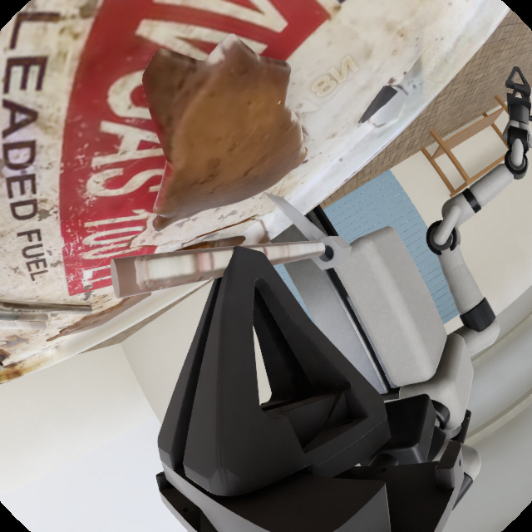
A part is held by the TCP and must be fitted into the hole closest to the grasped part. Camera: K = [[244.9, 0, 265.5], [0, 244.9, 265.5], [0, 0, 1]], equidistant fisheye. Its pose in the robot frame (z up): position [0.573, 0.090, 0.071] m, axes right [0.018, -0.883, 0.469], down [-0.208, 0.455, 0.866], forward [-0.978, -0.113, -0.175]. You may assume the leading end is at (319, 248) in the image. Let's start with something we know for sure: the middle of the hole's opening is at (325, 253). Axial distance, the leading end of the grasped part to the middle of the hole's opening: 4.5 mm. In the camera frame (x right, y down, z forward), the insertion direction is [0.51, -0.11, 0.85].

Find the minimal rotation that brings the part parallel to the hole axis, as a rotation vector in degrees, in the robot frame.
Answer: [3, -4, -12]
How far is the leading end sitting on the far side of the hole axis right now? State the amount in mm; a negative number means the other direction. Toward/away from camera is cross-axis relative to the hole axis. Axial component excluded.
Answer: 1.9
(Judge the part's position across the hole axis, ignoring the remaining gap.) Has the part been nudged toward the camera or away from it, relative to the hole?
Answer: Away from it
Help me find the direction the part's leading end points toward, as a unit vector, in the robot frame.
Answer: [-0.65, -0.75, 0.09]
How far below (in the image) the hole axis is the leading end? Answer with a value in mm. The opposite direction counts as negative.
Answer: -3.6
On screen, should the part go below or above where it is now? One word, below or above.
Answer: below
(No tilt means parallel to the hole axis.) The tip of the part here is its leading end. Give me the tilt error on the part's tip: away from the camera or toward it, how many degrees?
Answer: Toward the camera, 13°
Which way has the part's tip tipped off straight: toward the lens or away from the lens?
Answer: Toward the lens, by 13°.
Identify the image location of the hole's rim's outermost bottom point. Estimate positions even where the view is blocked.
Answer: (327, 261)
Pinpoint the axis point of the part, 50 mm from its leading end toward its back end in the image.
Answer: (256, 256)
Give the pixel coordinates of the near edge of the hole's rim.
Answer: (333, 252)
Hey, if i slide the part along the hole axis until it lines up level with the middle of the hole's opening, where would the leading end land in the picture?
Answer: (321, 247)
